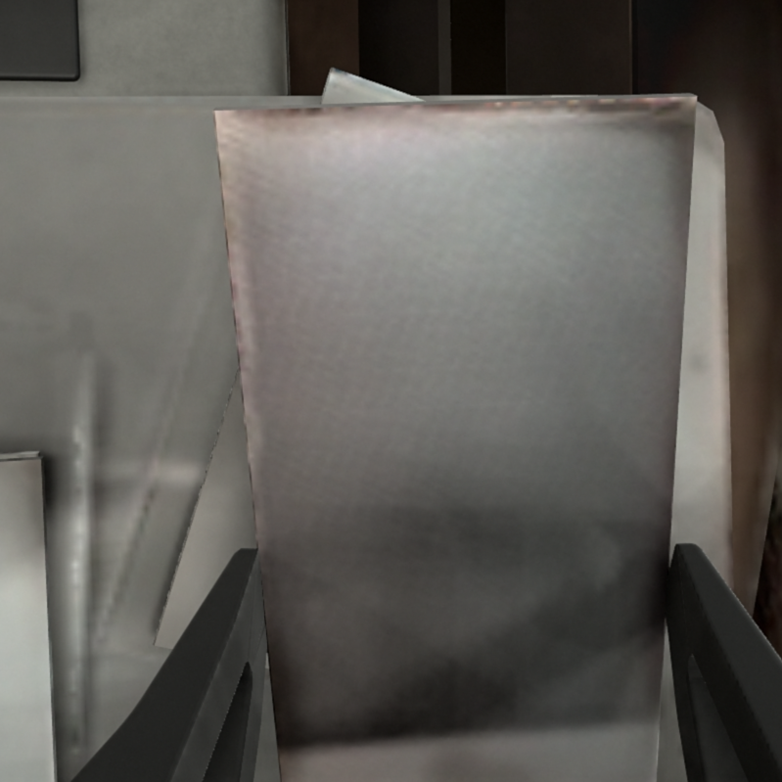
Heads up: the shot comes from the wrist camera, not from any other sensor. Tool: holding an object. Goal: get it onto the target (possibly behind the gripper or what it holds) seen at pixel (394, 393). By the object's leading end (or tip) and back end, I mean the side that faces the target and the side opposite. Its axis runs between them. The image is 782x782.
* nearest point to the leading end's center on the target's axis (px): [456, 439]

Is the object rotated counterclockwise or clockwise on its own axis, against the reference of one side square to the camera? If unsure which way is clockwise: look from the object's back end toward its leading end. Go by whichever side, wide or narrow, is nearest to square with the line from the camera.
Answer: clockwise

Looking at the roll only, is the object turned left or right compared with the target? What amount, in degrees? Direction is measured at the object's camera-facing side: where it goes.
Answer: 21 degrees left
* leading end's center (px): [465, 492]

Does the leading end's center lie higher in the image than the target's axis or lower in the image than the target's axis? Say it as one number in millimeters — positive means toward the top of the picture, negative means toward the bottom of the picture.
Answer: -7.8

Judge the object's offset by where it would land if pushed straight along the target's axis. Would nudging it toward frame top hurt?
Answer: No

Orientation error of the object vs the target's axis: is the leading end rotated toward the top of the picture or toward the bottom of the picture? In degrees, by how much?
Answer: 18 degrees up

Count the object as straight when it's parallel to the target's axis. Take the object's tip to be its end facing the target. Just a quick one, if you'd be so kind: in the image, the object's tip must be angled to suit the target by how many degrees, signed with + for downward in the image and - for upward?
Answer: +18°

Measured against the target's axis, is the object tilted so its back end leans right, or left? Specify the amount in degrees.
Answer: 9 degrees left
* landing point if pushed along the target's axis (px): [401, 432]
